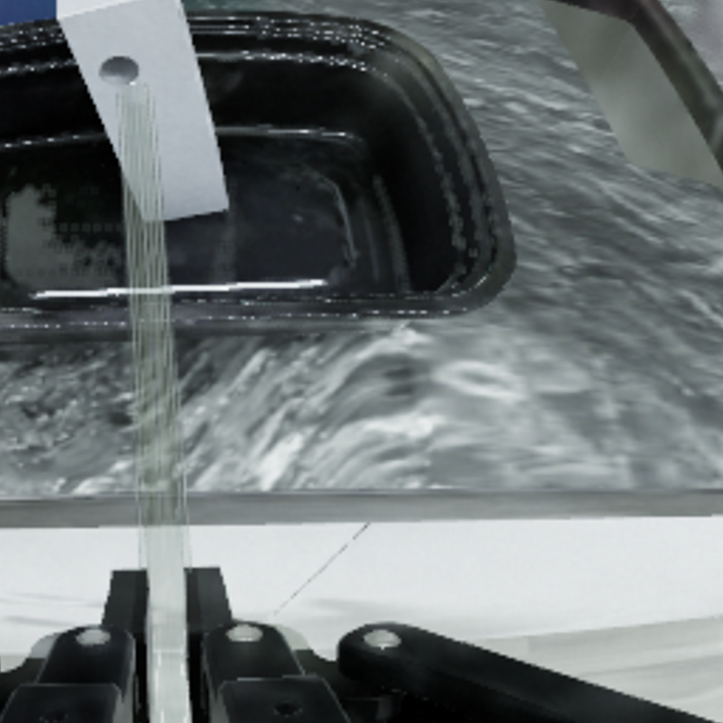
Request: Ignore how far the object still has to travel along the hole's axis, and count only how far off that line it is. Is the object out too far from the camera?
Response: No
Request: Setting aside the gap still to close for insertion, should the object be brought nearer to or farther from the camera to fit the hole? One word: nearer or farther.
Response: farther
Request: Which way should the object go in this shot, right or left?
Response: It should go left.
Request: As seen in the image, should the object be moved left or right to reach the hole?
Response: Left
